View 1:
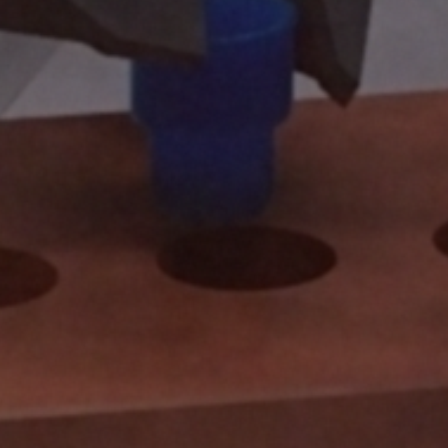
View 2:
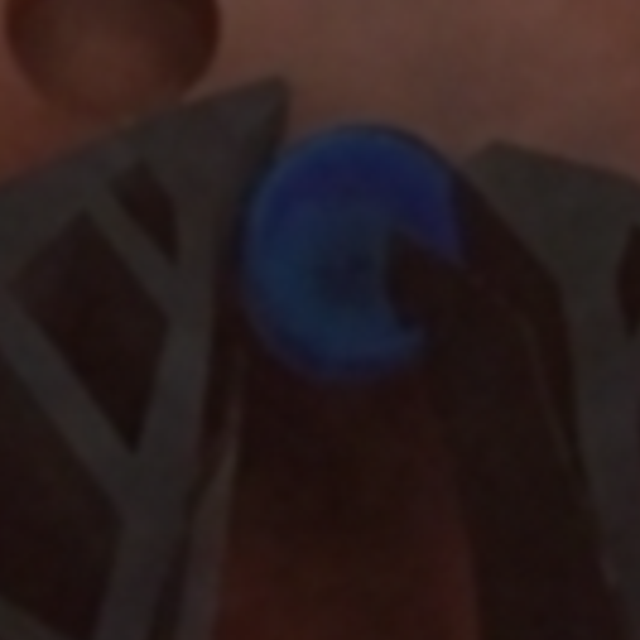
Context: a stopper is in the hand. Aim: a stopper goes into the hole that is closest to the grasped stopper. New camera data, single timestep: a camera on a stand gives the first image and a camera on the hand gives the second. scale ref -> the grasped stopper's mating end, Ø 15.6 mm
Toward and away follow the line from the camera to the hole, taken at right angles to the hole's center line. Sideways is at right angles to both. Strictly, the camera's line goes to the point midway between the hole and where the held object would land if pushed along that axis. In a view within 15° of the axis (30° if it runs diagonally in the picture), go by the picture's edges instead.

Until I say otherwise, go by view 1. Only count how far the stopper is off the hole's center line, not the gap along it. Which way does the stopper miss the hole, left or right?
left
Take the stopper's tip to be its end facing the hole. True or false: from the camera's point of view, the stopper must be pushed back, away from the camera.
False
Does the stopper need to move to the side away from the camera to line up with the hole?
No
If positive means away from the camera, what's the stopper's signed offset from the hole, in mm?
+7.7 mm
